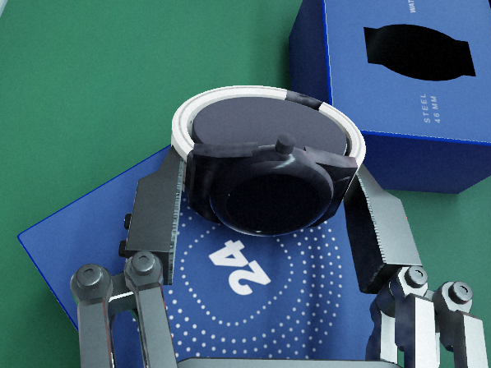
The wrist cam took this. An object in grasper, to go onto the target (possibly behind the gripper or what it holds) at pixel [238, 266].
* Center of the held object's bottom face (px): (260, 230)
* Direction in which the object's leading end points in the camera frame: [-0.18, 0.68, 0.71]
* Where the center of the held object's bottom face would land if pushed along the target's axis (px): (252, 241)
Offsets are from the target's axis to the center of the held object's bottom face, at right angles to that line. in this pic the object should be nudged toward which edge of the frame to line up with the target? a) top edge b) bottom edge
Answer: b
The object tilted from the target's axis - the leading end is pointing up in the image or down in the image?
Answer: Down
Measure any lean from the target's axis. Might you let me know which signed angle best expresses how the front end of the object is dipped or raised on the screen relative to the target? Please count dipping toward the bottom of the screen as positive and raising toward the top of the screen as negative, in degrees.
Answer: +20°
